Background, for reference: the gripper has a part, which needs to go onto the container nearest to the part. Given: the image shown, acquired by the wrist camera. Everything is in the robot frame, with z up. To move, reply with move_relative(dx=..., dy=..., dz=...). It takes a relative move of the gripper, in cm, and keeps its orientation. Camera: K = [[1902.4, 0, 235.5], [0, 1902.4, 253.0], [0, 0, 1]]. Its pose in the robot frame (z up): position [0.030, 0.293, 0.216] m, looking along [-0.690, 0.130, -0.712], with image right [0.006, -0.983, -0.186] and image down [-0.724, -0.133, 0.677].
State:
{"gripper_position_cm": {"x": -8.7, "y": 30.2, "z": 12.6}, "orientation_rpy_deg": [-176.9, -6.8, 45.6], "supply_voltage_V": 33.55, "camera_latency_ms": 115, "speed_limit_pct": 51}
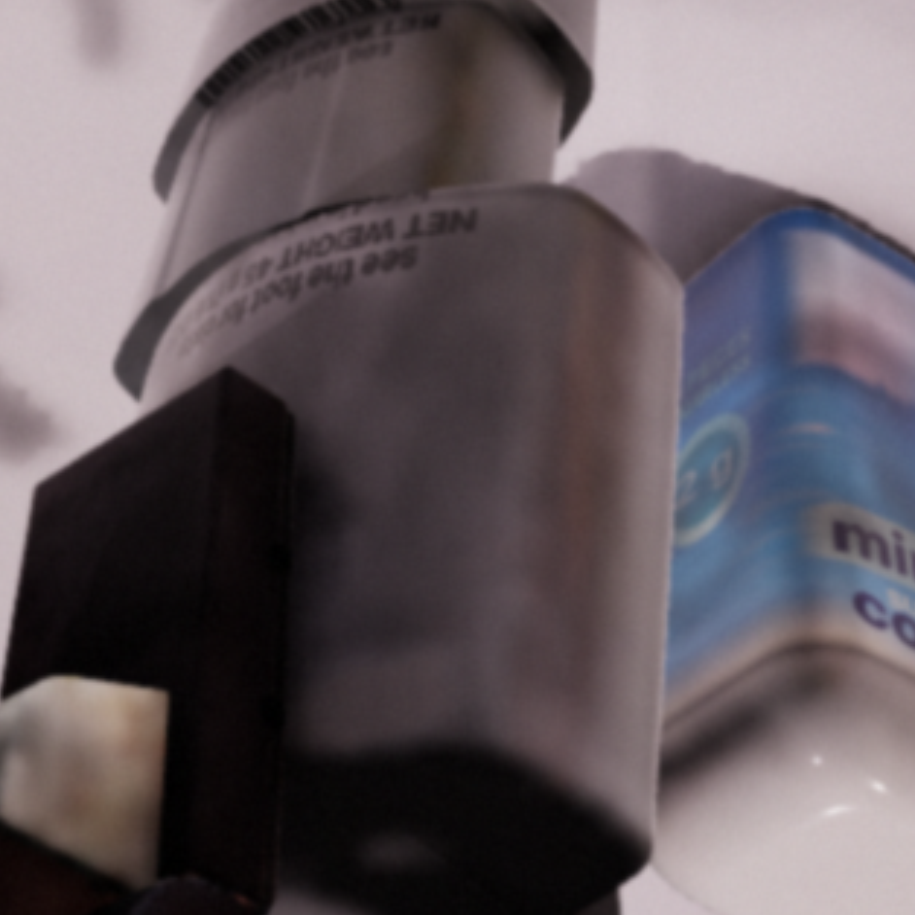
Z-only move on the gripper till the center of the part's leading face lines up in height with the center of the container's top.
move_relative(dx=0.0, dy=0.0, dz=-0.5)
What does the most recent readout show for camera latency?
115 ms
